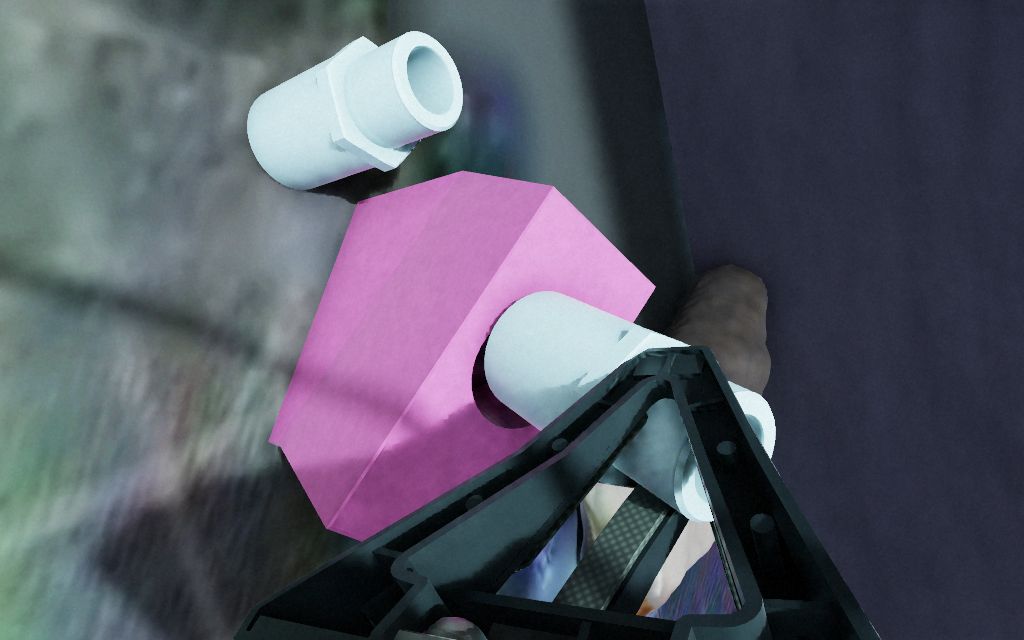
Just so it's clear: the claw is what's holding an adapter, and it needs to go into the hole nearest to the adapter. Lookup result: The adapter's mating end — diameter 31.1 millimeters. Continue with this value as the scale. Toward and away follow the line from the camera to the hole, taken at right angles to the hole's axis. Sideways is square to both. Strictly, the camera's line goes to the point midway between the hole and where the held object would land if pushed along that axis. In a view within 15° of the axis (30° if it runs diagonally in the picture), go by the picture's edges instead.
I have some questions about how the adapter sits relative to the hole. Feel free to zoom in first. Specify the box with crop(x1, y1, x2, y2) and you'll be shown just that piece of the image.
crop(430, 160, 760, 490)
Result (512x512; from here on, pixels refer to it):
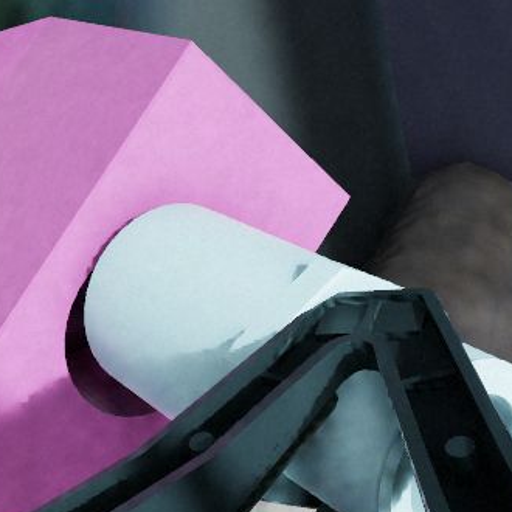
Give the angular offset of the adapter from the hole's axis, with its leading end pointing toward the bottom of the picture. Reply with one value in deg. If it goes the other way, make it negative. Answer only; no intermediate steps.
-1
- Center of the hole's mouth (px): [150, 326]
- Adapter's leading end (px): [166, 296]
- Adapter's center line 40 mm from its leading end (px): [337, 393]
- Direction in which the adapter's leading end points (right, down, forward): [-0.52, -0.28, 0.81]
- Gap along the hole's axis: 2.4 mm
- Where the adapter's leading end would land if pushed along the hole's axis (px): [158, 291]
